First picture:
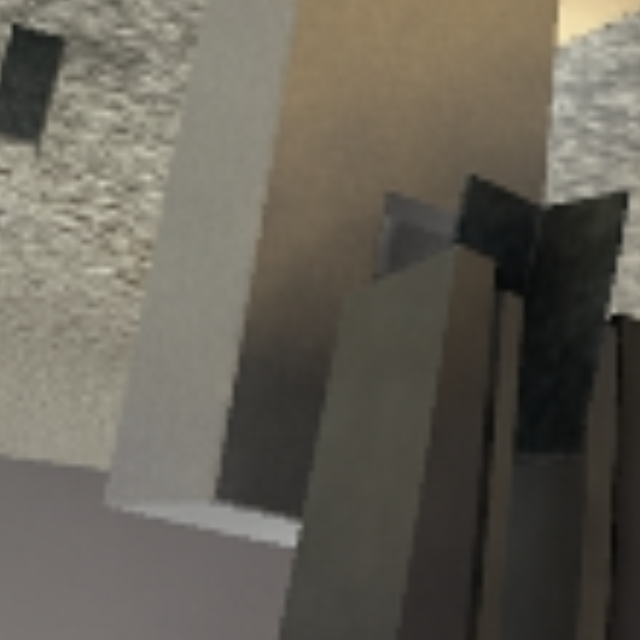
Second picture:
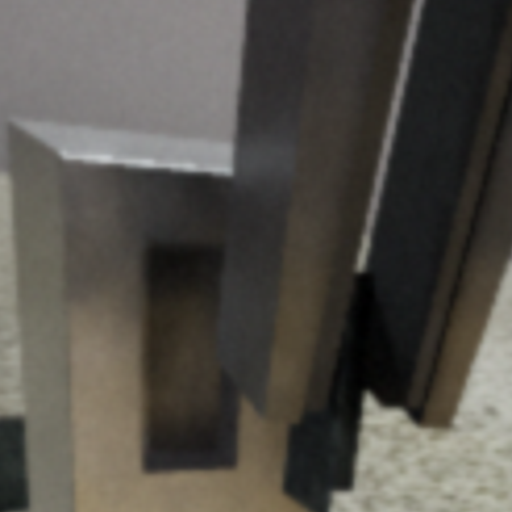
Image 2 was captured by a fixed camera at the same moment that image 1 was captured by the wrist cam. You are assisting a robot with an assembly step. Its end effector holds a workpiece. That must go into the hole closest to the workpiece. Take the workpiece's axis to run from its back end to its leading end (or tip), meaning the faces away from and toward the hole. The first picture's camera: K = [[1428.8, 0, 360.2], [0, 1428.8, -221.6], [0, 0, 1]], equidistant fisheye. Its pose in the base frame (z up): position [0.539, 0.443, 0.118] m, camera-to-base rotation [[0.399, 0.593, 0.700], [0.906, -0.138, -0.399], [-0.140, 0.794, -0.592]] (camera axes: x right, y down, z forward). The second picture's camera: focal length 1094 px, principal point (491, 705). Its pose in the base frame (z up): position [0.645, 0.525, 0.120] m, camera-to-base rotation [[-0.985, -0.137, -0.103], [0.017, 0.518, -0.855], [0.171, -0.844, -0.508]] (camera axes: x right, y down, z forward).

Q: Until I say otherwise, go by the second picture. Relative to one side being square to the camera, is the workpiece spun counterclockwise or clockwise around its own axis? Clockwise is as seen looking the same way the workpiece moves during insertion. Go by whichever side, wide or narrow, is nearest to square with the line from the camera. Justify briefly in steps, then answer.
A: Across its leading end, its midline runs from (314, 489) to (340, 268)
Square to the camera, that would run from (282, 482) to (373, 281)
So it's rolled about 20° counterclockwise
Answer: Counterclockwise

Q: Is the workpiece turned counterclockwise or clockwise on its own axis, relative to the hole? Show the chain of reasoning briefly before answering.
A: Across its leading end, its midline runs from (314, 489) to (340, 268)
Matched to the hole, that would run from (322, 489) to (332, 268)
So it's rolled about 5° clockwise
Answer: Clockwise

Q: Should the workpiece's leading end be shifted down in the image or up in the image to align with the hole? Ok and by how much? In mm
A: 2.2 mm down

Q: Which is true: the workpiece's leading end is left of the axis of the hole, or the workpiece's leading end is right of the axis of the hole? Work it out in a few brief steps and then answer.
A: Leading end at (327, 383), hole at (193, 363)
Gap along the axis ≈ 20.5 mm
Pushed straight in, it lands at (257, 332)
Its miss has a component of 67.4 px right
Scale that way ≈ 7.63 px/mm
Offset = 67.4 / 7.63 = 8.8 mm
Answer: Right

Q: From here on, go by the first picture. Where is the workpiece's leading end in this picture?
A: (477, 320)

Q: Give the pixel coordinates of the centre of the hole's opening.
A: (420, 331)

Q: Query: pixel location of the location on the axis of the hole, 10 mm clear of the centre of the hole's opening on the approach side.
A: (480, 317)

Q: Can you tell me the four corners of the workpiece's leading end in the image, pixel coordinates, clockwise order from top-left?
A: (466, 174), (543, 210), (486, 465), (402, 438)

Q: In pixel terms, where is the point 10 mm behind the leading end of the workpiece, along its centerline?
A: (550, 311)

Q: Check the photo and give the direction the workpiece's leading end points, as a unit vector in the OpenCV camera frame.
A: [-0.54, 0.36, 0.76]

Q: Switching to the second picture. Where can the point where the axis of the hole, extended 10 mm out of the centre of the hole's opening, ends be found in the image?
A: (223, 388)

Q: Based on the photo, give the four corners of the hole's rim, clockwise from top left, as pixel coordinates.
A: (142, 240), (247, 246), (237, 468), (142, 473)

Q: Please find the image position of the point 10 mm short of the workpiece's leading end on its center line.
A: (367, 404)

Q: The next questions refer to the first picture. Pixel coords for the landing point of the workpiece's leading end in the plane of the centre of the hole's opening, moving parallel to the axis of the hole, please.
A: (349, 348)

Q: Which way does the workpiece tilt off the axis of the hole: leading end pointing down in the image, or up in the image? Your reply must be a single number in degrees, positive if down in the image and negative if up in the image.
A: -5

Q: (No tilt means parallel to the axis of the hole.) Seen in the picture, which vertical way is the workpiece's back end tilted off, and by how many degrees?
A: Down, 5°
